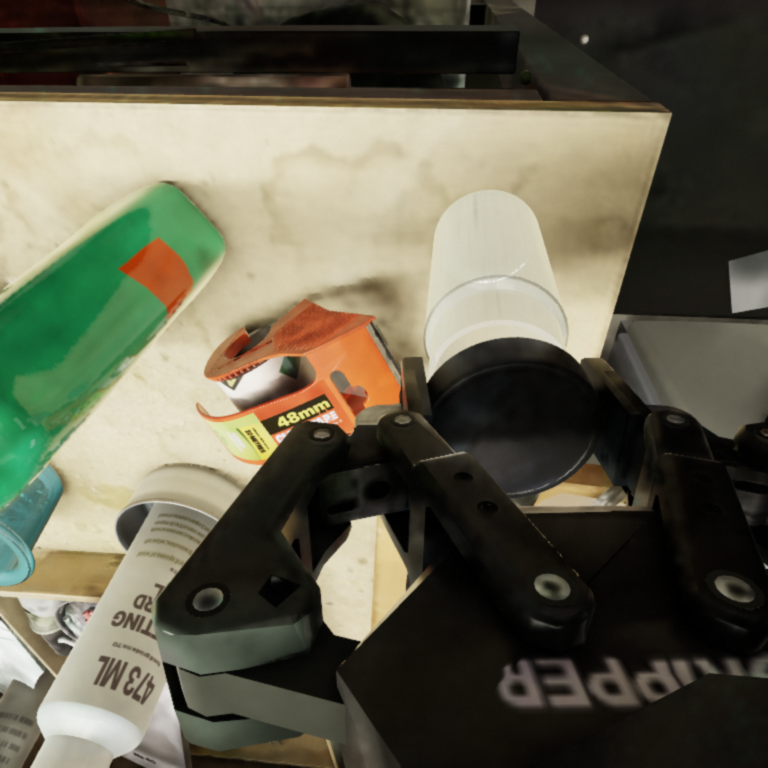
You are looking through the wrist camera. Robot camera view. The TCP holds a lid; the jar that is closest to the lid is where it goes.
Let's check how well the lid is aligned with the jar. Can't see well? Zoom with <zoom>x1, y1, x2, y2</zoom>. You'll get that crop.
<zoom>370, 280, 680, 590</zoom>
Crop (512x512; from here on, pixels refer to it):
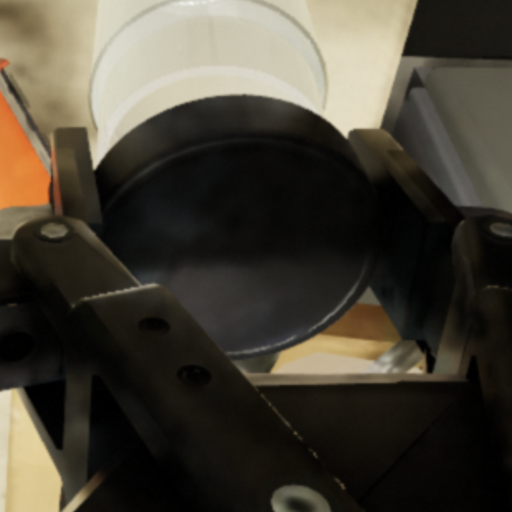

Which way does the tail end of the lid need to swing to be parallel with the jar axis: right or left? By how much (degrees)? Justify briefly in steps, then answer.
Leading end at (221, 216)
10 mm back along its center line: (231, 251)
If it were straight, that would be at (224, 253)
The difference has a component of 6.5 px right
At about 5.98 px/mm, that's 6.5 / 5.98 = 1.1 mm
Its tail end leans asin(1.1 / 10) = 6° that way, so its leading end points left
Answer: left, 6 degrees

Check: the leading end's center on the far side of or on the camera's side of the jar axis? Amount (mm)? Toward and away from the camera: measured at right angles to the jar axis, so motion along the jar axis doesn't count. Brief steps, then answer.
Leading end at (221, 216), jar at (211, 164)
Gap along the axis ≈ 3.2 mm
Pushed straight on, it lands at (220, 204)
Its miss has a component of 40.3 px away from the camera
Scale that way ≈ 4.35 px/mm
Offset = 40.3 / 4.35 = 9.3 mm
Answer: far side, 9.3 mm

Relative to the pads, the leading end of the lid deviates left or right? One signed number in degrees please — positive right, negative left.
+1

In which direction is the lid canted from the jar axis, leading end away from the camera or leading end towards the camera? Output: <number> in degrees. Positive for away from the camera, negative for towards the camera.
+2

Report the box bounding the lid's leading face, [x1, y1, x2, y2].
[81, 93, 366, 318]

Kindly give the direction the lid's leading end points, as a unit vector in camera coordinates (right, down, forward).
[0.01, -0.57, 0.82]

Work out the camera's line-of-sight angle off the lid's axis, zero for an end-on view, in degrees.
39 degrees

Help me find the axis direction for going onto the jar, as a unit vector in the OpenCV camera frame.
[0.11, -0.61, 0.79]

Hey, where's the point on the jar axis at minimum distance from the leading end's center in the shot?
(212, 176)
